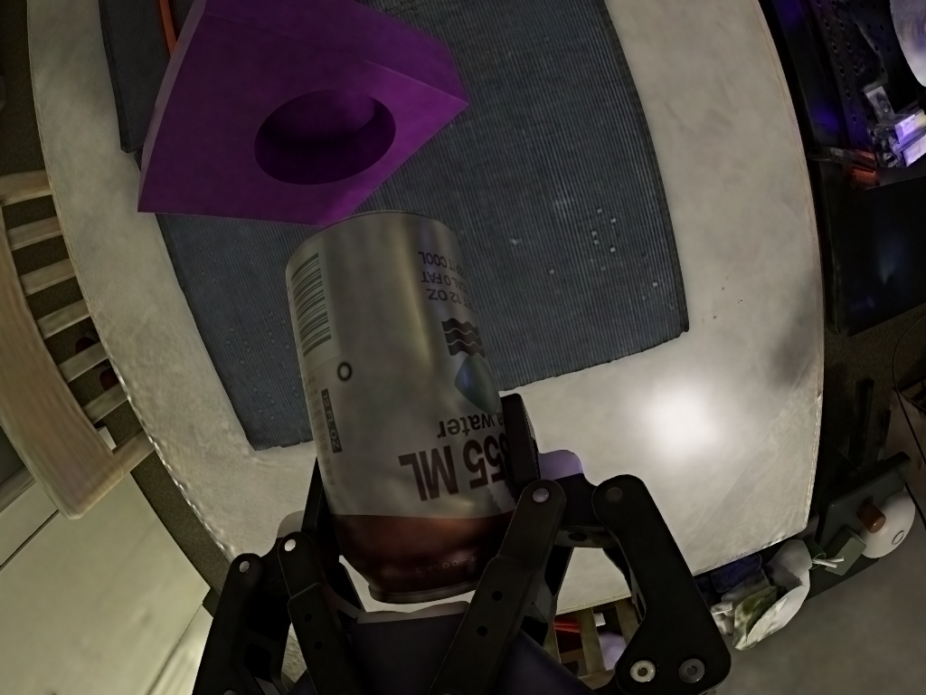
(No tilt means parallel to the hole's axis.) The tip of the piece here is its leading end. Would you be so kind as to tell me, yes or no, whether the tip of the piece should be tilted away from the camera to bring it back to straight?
No
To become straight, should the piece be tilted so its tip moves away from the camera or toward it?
It should be tilted so its tip moves toward the camera.
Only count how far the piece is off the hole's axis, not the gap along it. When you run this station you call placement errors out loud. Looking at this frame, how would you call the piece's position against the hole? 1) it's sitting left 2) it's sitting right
2
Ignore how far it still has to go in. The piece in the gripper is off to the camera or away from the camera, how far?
To the camera, 18.9 mm.
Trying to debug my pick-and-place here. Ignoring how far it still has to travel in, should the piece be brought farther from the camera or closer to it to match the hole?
Farther
